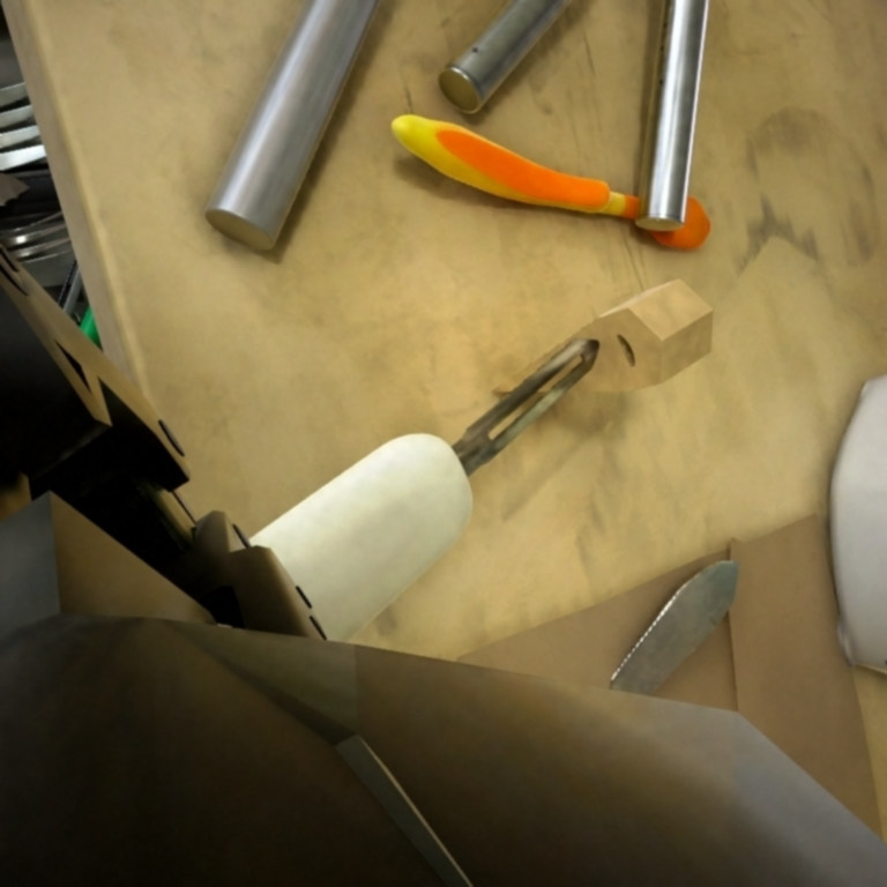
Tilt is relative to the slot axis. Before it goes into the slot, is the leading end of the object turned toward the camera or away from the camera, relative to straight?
away
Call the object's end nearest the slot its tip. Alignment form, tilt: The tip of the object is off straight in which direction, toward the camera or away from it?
The tip is off straight by 6° away from the camera.
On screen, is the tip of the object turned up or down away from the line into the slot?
up
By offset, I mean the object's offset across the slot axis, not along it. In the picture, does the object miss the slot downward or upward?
It misses upward in the picture.
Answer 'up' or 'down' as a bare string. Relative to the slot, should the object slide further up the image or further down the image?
down
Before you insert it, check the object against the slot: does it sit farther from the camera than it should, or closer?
Farther
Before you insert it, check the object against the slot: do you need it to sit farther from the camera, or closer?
Closer
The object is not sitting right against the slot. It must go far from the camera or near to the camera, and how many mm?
Near to the camera, by 1.2 mm.
